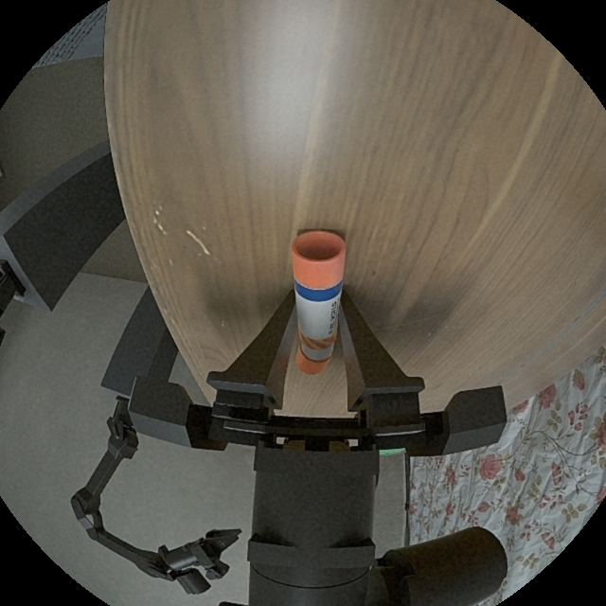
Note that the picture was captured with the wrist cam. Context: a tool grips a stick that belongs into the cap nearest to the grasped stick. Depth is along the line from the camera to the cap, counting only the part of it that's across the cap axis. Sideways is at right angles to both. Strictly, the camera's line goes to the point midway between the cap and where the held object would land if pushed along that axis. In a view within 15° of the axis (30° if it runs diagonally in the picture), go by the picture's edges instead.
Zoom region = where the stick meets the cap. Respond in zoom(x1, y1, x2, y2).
zoom(230, 240, 390, 400)
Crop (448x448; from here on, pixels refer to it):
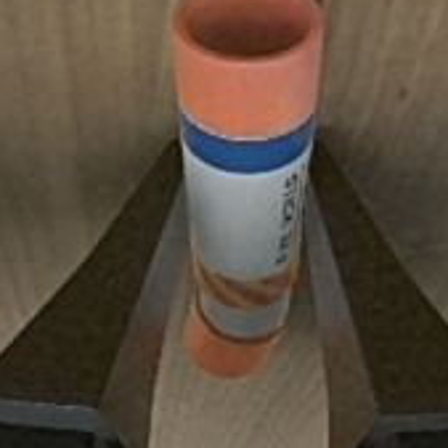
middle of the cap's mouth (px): (242, 302)
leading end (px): (244, 298)
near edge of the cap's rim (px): (227, 338)
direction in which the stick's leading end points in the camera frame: [0.04, 0.65, 0.76]
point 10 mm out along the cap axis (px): (250, 284)
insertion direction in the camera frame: [-0.17, 0.64, 0.75]
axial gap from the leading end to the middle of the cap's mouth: 5 mm
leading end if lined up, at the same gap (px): (246, 294)
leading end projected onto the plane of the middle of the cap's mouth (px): (241, 307)

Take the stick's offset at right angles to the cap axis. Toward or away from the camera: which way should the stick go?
Away from the camera

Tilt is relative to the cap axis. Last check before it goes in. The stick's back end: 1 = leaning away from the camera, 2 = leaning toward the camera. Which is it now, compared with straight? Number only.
2

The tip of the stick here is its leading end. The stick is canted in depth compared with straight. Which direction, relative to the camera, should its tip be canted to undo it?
Toward the camera
